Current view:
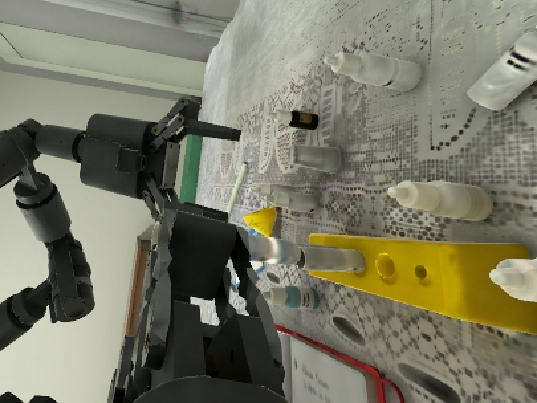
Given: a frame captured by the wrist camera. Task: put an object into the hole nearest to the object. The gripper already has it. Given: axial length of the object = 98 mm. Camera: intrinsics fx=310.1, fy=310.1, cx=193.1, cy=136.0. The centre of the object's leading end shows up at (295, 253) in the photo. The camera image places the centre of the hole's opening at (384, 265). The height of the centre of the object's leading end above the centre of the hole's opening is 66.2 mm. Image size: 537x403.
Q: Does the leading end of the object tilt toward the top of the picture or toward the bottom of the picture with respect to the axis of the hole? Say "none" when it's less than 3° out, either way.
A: none
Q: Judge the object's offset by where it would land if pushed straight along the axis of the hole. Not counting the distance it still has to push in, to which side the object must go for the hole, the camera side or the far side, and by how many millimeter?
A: To the camera side, 3.0 mm.
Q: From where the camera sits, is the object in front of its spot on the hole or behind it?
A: behind
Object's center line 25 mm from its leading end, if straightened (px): (261, 249)
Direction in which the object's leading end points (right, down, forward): [0.93, 0.21, 0.31]
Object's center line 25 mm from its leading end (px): (264, 249)
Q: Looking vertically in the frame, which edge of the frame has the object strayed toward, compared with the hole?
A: The top edge
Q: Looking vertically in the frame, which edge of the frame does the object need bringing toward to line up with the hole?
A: The bottom edge
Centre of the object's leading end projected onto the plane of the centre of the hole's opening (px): (381, 261)
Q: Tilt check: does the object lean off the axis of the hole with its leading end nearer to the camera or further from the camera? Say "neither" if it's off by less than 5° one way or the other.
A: Further
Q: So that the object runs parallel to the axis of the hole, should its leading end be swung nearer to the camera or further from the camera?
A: Nearer
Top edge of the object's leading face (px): (295, 242)
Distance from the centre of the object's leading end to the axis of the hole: 4.1 mm
